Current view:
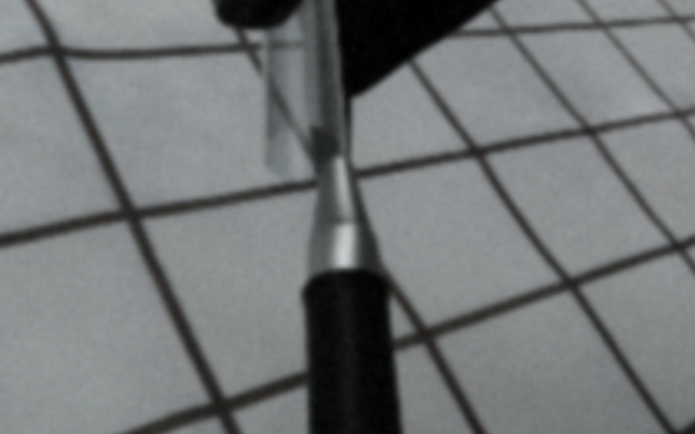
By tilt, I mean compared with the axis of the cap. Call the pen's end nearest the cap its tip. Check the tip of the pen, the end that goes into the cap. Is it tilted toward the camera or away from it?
Toward the camera
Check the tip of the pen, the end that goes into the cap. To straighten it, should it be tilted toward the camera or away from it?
Away from it
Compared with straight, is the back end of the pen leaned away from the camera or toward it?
Away from the camera
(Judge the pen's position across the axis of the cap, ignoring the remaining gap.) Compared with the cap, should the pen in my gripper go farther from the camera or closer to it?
It should go farther from the camera.
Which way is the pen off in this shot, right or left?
It's off to the right.
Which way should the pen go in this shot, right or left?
It should go left.
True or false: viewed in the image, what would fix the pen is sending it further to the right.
False
